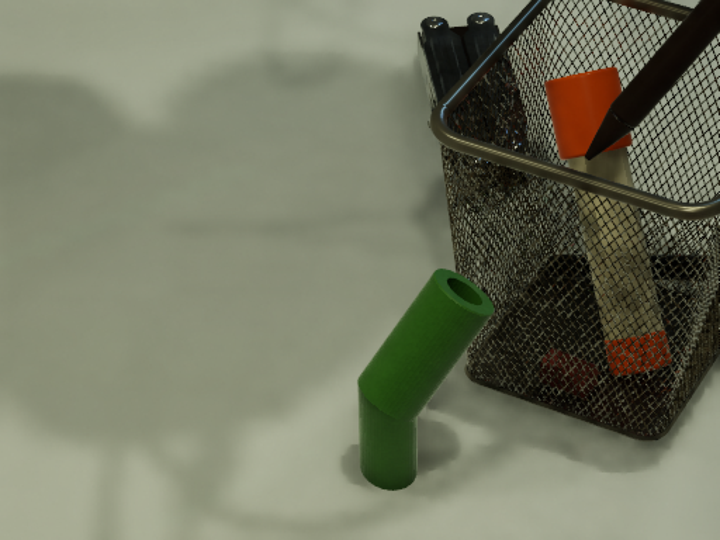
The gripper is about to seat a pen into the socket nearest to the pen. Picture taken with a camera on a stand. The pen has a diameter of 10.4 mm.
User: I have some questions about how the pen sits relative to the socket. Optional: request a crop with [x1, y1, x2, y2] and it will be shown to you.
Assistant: [380, 20, 720, 360]
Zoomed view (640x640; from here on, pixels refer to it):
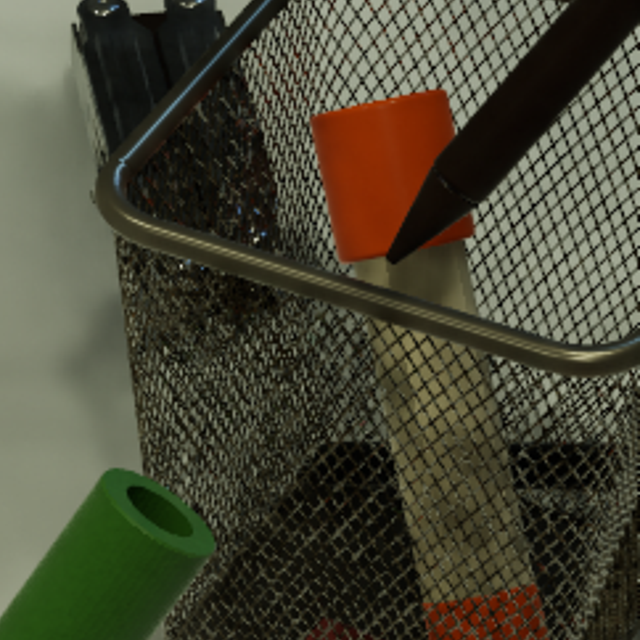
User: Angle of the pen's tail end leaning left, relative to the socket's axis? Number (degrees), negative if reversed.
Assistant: -5
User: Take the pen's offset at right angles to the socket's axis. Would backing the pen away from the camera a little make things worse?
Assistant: Yes
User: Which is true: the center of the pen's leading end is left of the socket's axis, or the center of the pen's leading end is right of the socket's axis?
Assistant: Right
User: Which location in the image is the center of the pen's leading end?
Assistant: (389, 261)
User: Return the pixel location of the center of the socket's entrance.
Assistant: (159, 511)
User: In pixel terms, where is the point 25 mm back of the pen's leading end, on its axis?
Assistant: (491, 143)
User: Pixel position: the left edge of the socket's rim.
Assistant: (127, 487)
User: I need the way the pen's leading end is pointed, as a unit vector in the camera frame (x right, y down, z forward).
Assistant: [-0.62, 0.73, 0.31]
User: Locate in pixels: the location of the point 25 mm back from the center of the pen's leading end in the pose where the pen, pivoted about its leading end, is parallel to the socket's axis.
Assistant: (480, 137)
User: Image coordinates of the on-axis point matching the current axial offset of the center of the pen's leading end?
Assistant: (354, 242)
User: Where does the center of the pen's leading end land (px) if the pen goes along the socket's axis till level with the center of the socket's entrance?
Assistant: (194, 528)
